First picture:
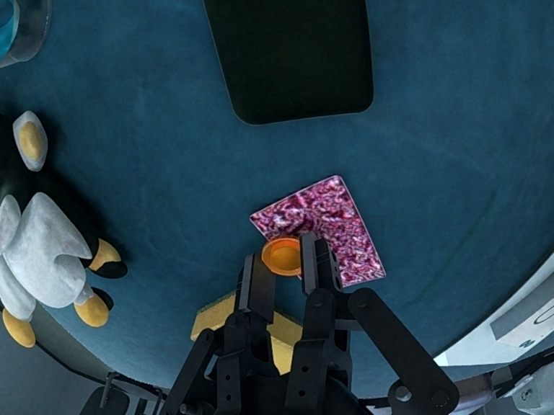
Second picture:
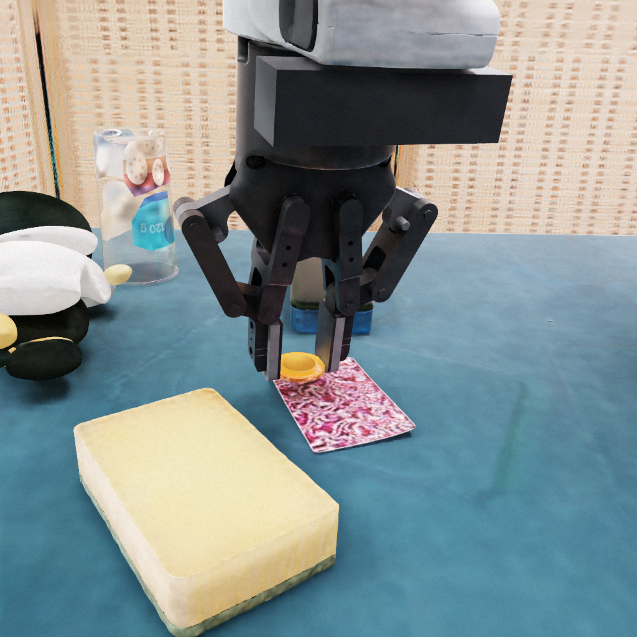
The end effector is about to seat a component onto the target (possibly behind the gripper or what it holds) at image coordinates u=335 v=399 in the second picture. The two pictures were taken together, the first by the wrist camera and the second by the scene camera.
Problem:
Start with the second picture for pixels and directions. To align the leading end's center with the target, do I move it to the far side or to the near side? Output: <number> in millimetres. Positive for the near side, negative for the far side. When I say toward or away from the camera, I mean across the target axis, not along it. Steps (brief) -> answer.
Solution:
The second picture: leading end at (298, 371), target at (335, 399)
The first picture: leading end at (288, 253), target at (325, 246)
Let g be the gap along the axis, d the offset away from the second picture's camera, and s the offset to the right in the second picture
s ≈ -21.3 mm
In the second picture it looks 14.6 mm out along the axis: 0.86 g + 0.51 d + 0.02 s = 14.6
In the first picture it looks 2.4 mm out along the axis: 0.69 g - 0.72 d - 0.01 s = 2.4
Solving: g = 12.3 mm, d = 8.7 mm
Answer: 8.7
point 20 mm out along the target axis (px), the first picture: (326, 270)
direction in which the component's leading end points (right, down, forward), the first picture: [0.08, -0.58, 0.81]
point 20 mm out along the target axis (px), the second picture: (336, 367)
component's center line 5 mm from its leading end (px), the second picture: (298, 363)
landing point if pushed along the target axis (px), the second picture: (298, 390)
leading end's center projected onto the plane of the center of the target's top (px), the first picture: (289, 239)
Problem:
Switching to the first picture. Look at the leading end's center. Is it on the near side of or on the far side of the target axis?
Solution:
near side
